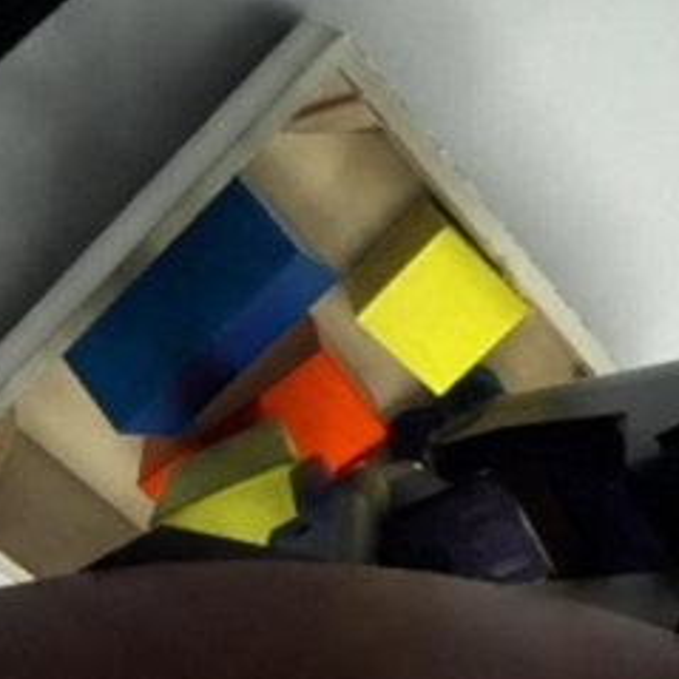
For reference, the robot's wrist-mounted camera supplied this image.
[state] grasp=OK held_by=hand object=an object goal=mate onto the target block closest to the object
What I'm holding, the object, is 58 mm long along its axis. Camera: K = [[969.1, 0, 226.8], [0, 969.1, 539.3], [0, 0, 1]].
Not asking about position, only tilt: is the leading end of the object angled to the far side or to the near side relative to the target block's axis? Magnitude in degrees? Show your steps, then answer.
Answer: If it were straight, the object would be seen about 29° from end-on
It's seen about 12° from end-on
Its back end leans 29 - 12 = 17° to the near side, so its leading end points to the far side
Answer: 17 deg to the far side

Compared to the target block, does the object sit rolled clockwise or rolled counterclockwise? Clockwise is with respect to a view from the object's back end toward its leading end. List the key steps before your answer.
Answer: Across its leading end, its midline runs from [194, 520] to [305, 468]
Matched to the target block, that would run from [201, 532] to [298, 457]
So it's rolled about 13° clockwise
Answer: Clockwise

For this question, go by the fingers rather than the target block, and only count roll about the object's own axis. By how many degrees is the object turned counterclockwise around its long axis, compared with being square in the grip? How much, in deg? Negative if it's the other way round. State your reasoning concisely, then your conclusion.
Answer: Across its leading end, its midline runs from [194, 520] to [305, 468]
Square in the fingers, that would run from [196, 525] to [302, 464]
So it's rolled about 5° clockwise
Answer: -5

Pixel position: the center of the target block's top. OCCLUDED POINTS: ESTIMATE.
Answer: [260, 460]

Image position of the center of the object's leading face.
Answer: [249, 495]

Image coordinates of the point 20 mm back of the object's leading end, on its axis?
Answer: [250, 513]

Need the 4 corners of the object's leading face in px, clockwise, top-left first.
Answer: [167, 466], [279, 413], [330, 523], [220, 573]

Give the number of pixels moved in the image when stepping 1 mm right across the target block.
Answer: 4.0

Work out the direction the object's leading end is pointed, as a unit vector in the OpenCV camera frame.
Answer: [0.01, -0.24, 0.97]

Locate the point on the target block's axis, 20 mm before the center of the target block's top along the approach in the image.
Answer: [264, 498]

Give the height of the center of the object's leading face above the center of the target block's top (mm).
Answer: 18.0

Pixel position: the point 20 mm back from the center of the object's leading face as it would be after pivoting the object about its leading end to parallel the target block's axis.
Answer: [252, 538]

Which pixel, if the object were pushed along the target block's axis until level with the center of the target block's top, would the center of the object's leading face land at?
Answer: [247, 461]

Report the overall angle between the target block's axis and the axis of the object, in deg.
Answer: 17
